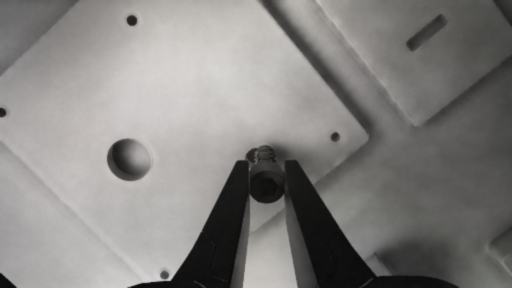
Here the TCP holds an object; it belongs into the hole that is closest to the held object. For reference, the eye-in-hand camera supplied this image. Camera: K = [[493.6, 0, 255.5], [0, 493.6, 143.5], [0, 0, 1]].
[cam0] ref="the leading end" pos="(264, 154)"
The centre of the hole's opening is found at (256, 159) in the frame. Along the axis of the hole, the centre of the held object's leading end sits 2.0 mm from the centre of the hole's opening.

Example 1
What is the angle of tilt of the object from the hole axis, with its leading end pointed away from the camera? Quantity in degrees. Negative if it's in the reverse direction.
-7

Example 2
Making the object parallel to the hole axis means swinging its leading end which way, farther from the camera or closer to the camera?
Farther

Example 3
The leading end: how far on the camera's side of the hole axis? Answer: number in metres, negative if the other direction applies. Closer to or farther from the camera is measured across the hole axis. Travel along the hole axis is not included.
0.0023

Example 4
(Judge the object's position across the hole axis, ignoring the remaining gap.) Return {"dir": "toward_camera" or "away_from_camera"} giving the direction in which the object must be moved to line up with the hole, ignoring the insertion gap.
{"dir": "away_from_camera"}
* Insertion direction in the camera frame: [-0.01, -0.25, 0.97]
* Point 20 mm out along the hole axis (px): (257, 175)
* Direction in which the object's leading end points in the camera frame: [-0.02, -0.37, 0.93]
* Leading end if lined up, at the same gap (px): (256, 160)
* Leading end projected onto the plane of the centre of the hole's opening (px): (264, 152)
